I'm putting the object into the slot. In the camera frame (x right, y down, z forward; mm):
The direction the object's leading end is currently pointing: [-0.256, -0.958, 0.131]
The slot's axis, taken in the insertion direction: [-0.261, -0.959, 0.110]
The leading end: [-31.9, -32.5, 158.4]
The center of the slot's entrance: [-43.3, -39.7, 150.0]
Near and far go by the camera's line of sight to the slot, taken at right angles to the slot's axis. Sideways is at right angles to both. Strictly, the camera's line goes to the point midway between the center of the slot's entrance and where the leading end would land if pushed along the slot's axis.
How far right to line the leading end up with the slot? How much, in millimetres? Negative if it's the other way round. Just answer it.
-10.7
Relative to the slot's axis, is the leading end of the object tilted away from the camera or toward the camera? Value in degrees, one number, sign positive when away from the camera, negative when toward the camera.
1
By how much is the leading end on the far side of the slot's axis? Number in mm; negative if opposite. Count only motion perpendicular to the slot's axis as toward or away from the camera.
7.7
